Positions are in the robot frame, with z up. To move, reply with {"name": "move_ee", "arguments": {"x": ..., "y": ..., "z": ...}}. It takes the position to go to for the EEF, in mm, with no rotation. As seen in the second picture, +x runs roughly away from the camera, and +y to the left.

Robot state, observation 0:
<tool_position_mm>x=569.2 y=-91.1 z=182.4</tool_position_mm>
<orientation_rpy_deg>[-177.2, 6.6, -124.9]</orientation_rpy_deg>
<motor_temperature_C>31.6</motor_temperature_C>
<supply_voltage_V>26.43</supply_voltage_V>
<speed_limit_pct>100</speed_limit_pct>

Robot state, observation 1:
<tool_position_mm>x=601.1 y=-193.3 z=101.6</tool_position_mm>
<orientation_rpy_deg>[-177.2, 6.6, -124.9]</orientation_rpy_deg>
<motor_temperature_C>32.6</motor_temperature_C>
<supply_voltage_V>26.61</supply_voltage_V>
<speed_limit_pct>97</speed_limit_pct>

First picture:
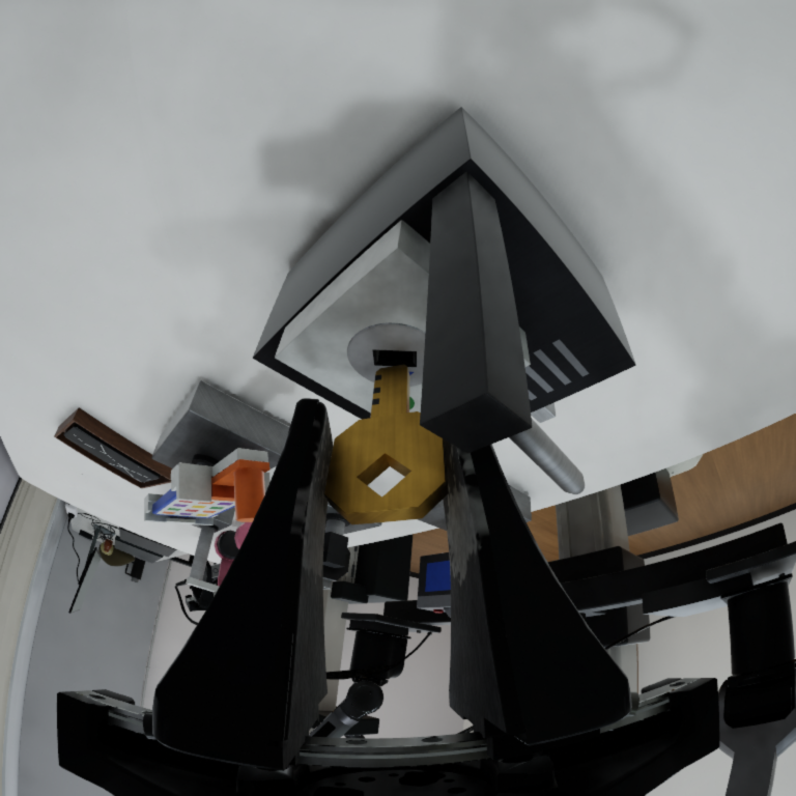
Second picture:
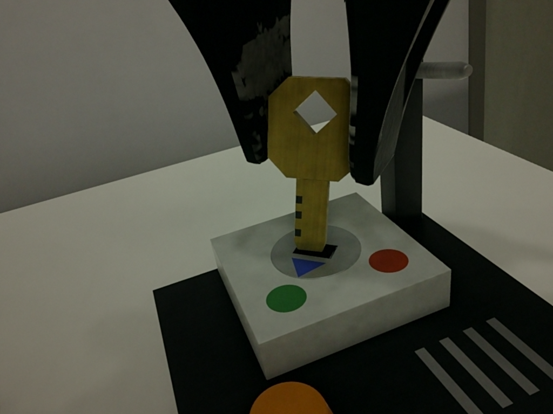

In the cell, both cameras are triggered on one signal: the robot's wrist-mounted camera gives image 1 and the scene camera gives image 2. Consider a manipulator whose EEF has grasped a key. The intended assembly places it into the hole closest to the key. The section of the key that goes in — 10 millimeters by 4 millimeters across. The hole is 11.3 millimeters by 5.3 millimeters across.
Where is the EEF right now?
x=601.1 y=-193.3 z=101.6
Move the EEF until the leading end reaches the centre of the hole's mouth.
{"name": "move_ee", "arguments": {"x": 603.2, "y": -195.1, "z": 99.8}}
